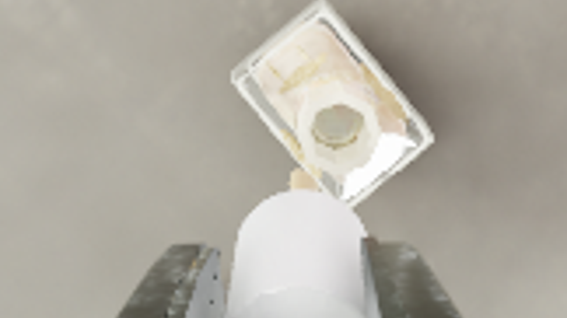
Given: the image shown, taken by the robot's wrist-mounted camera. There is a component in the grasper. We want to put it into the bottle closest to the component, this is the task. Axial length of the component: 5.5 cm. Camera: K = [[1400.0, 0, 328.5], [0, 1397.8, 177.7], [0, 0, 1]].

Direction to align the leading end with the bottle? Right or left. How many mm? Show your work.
Leading end at (305, 177), bottle at (339, 134)
Gap along the axis ≈ 0.9 mm
Pushed straight in, it lands at (305, 176)
Its miss has a component of 34.2 px left
Scale that way ≈ 7.58 px/mm
Offset = 34.2 / 7.58 = 4.5 mm
Answer: 4.5 mm right

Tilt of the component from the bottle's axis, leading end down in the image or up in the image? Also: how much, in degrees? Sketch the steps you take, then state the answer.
Leading end at (305, 177)
30 mm back along its center line: (302, 261)
If it were straight, that would be at (306, 219)
The difference has a component of 42.4 px down in the image
At about 8.84 px/mm, that's 42.4 / 8.84 = 4.8 mm
Its back end leans asin(4.8 / 30) = 9° that way, so its leading end points up in the image
Answer: 9° up

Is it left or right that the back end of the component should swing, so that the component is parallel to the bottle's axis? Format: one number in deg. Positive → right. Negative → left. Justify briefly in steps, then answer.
Leading end at (305, 177)
30 mm back along its center line: (302, 261)
If it were straight, that would be at (306, 219)
The difference has a component of 3.9 px left
At about 9.02 px/mm, that's 3.9 / 9.02 = 0.4 mm
Its back end leans asin(0.4 / 30) = 1° that way, so its leading end points right
Answer: 1

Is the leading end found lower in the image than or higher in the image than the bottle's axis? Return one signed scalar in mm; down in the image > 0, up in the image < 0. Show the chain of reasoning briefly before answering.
Leading end at (305, 177), bottle at (339, 134)
Gap along the axis ≈ 0.9 mm
Pushed straight in, it lands at (305, 176)
Its miss has a component of 42.6 px down in the image
Scale that way ≈ 7.49 px/mm
Offset = 42.6 / 7.49 = 5.7 mm
Answer: 5.7

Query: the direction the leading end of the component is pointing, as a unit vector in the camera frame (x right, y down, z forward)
[-0.01, -0.31, 0.95]

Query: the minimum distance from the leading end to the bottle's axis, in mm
7.3
